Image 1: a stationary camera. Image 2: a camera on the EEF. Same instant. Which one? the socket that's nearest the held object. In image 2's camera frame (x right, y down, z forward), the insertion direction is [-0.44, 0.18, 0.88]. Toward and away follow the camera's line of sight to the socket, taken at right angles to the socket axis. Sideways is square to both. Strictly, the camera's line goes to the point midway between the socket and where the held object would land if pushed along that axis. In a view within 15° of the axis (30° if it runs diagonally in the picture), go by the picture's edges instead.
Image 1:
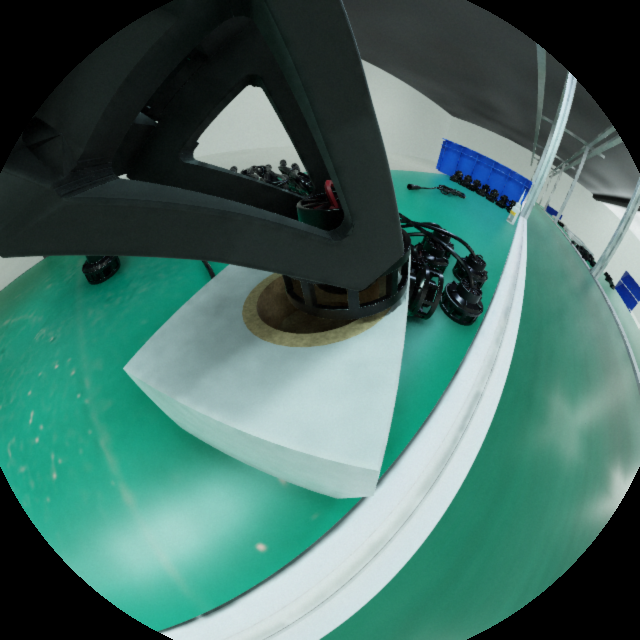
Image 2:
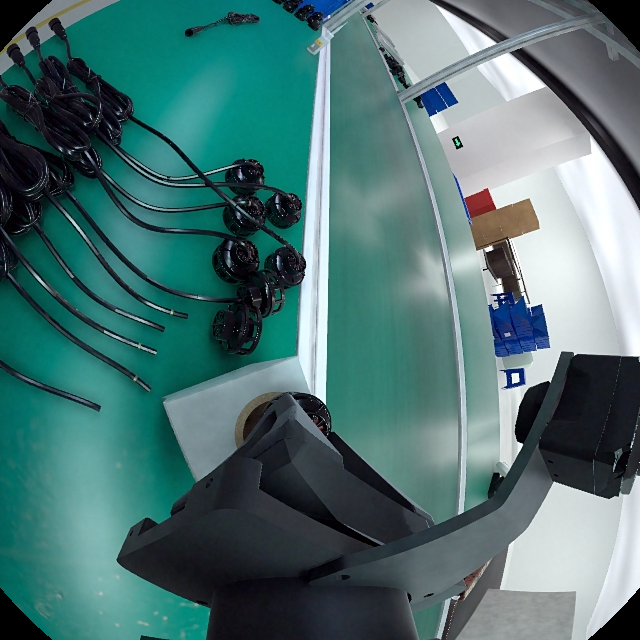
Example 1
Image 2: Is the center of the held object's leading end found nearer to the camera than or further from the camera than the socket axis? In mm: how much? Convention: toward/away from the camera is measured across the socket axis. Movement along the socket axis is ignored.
3.7 mm further
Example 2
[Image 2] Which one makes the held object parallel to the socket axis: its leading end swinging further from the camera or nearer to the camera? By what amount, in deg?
3.0° further
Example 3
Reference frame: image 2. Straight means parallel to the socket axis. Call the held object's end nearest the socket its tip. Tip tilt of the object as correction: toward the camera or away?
As correction, the tip should be tilted 3.0° away from the camera.
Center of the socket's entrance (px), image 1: (316, 291)
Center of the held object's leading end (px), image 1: (346, 279)
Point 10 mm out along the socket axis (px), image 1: (311, 263)
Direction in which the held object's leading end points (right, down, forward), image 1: [0.15, 0.74, 0.66]
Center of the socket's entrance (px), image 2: (276, 433)
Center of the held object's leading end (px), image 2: (291, 423)
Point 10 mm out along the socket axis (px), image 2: (282, 436)
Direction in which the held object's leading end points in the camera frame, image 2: [-0.47, 0.14, 0.87]
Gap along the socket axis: 3.2 mm
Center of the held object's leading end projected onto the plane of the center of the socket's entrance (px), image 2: (289, 422)
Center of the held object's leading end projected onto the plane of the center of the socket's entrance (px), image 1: (347, 287)
